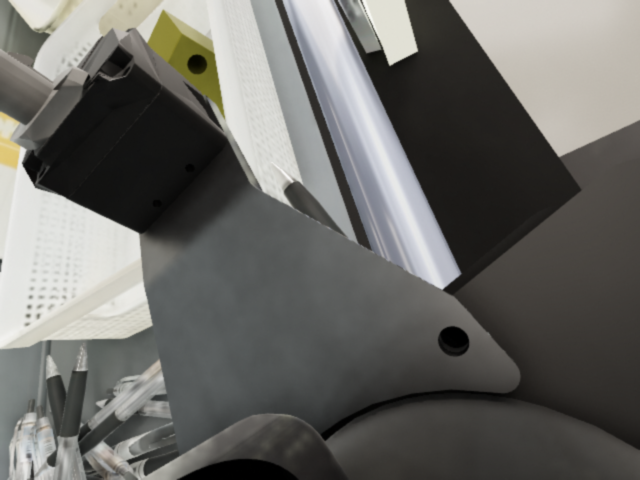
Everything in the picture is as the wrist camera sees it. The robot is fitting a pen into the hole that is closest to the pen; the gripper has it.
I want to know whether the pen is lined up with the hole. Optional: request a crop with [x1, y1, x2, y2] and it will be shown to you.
[150, 0, 370, 220]
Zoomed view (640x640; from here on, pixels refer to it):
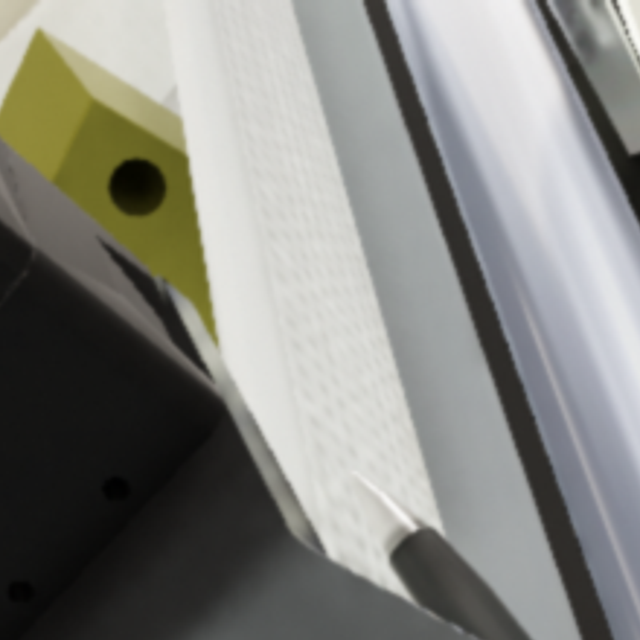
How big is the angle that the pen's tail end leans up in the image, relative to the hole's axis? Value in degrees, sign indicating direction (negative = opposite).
-12
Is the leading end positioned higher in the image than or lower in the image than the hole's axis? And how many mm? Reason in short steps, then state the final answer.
Leading end at [352, 474], hole at [137, 188]
Gap along the axis ≈ 104.5 mm
Pushed straight in, it lands at [130, 176]
Its miss has a component of 13.2 px up in the image
Scale that way ≈ 5.06 px/mm
Offset = 13.2 / 5.06 = 2.6 mm
Answer: 2.6 mm higher
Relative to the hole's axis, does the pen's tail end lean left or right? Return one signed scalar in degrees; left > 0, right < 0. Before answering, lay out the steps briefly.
Leading end at [352, 474]
20 mm back along its center line: [428, 568]
If it were straight, that would be at [413, 556]
The difference has a component of 16.4 px right
At about 6.72 px/mm, that's 16.4 / 6.72 = 2.4 mm
Its tail end leans asin(2.4 / 20) = 7° that way, so its leading end points left
Answer: -7
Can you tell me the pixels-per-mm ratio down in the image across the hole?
5.0
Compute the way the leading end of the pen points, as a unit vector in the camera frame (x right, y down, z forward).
[-0.59, -0.74, 0.32]
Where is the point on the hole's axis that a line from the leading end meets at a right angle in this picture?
[359, 486]
